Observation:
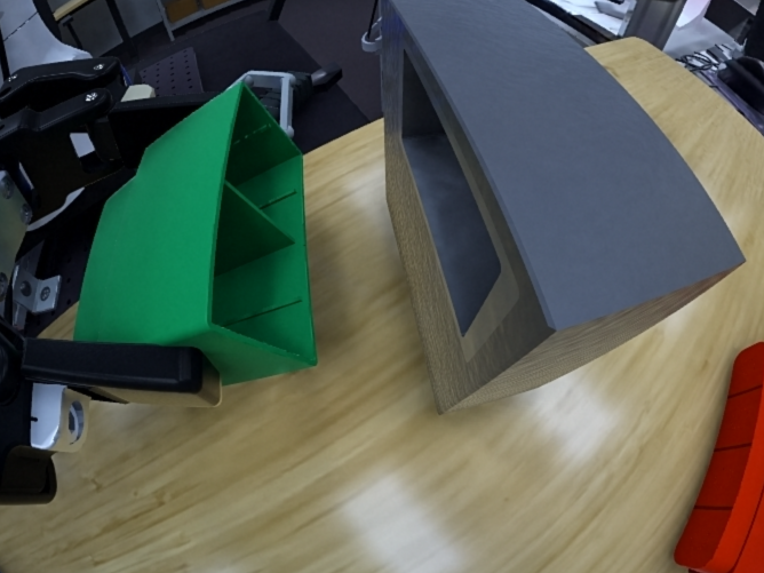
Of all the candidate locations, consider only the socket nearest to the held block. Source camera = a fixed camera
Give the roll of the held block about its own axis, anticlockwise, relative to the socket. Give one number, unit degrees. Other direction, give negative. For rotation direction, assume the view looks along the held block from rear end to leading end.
0
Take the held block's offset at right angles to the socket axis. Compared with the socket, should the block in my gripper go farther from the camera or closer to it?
It should go farther from the camera.
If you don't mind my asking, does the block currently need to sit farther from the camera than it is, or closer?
farther
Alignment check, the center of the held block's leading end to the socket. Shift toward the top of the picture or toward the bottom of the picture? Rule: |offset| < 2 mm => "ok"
ok
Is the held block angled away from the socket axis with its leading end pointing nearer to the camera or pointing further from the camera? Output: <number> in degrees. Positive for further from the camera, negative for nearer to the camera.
-16
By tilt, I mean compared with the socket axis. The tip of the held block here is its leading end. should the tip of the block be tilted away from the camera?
yes
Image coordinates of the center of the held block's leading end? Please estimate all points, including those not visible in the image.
(269, 207)
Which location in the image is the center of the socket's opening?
(433, 178)
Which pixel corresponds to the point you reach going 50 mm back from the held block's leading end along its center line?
(137, 276)
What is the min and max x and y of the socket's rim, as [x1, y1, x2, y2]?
[401, 47, 502, 339]
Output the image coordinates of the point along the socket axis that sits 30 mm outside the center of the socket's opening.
(298, 200)
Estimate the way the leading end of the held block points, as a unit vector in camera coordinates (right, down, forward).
[0.93, -0.32, -0.20]
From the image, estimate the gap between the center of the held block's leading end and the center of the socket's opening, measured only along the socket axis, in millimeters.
36.3 mm
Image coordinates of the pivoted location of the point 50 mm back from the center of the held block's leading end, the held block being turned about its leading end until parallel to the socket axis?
(94, 250)
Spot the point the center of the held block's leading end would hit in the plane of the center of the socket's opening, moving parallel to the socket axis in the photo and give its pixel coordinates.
(435, 179)
